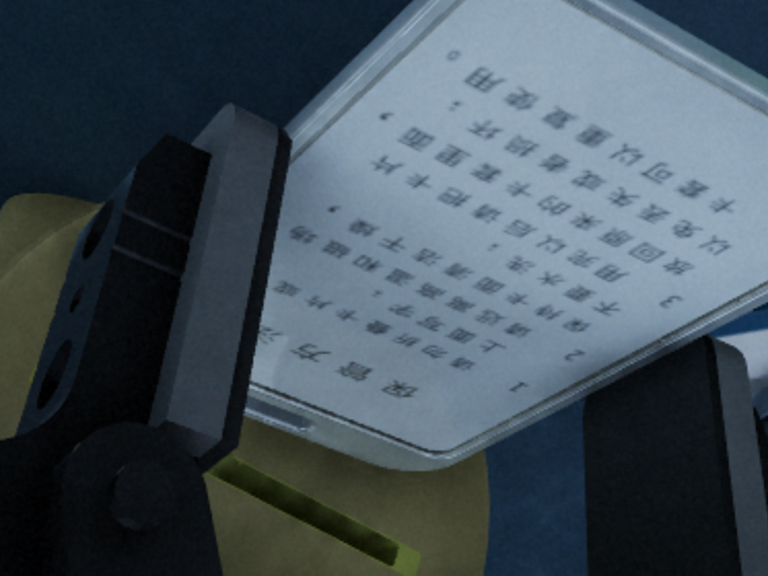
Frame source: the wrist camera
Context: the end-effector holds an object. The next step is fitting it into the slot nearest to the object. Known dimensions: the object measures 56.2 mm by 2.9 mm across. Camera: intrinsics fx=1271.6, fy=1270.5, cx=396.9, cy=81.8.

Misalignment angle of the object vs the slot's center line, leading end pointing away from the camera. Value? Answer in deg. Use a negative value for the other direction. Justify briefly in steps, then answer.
If it were straight, the object would be seen about 26° from end-on
It's seen about 33° from end-on
Its back end leans 33 - 26 = 7° away from the camera, so its leading end points toward the camera
So: -7

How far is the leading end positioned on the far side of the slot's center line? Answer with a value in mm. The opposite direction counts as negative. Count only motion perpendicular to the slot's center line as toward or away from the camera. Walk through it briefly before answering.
Leading end at [256, 411], slot at [234, 472]
Gap along the axis ≈ 7.7 mm
Pushed straight in, it lands at [234, 421]
Its miss has a component of 18.5 px away from the camera
Scale that way ≈ 6.44 px/mm
Offset = 18.5 / 6.44 = 2.9 mm
So: 2.9

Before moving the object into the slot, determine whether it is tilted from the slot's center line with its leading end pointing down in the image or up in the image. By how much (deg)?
Down, 5 deg

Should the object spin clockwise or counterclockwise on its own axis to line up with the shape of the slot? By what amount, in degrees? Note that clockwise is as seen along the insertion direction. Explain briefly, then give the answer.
Across its leading end, its midline runs from [106, 354] to [392, 463]
Matched to the slot, that would run from [113, 335] to [388, 483]
So it's rolled about 8° counterclockwise
So: Clockwise, 8 deg
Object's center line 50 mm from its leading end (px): [459, 270]
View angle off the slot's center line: 24 deg
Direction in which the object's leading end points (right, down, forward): [-0.54, 0.50, 0.68]
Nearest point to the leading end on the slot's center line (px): [256, 464]
